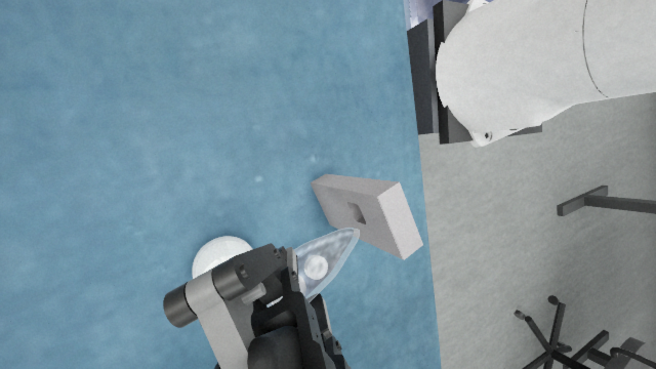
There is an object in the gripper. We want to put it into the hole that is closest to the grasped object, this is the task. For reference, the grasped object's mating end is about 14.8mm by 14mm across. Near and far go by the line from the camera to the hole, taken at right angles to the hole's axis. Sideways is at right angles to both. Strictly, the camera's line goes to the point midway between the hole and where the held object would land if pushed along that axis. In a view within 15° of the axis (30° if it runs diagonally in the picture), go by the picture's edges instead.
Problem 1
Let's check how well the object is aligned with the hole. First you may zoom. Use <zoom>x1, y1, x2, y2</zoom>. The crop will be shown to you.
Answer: <zoom>310, 190, 450, 330</zoom>
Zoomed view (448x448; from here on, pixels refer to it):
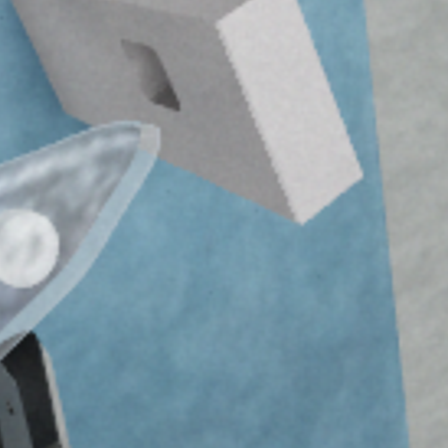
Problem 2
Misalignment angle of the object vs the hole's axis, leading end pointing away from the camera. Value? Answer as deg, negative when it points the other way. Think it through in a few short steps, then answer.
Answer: If it were straight, the object would be seen about 70° from end-on
It's seen about 65° from end-on
Its back end leans 70 - 65 = 5° toward the camera, so its leading end points away from the camera
=> 5
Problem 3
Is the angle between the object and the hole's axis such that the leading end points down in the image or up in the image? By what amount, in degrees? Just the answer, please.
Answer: Up, 5°
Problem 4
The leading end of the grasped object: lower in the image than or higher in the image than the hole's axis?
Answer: Lower
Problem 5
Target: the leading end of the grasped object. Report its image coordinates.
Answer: (147, 127)
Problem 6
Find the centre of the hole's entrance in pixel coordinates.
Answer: (150, 74)
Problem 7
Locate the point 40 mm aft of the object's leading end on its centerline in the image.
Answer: (25, 229)
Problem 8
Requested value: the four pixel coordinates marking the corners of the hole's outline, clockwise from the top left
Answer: (117, 37), (155, 47), (184, 114), (145, 99)
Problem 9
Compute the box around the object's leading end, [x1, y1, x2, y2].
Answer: [130, 117, 164, 137]
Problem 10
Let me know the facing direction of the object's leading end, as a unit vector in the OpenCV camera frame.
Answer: [0.74, -0.51, 0.44]
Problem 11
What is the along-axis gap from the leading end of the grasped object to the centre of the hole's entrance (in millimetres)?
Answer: 10.1 mm
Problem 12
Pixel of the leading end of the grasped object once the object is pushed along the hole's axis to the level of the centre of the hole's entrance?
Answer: (178, 105)
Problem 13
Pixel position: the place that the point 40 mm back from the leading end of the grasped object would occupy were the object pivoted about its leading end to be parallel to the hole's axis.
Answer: (13, 219)
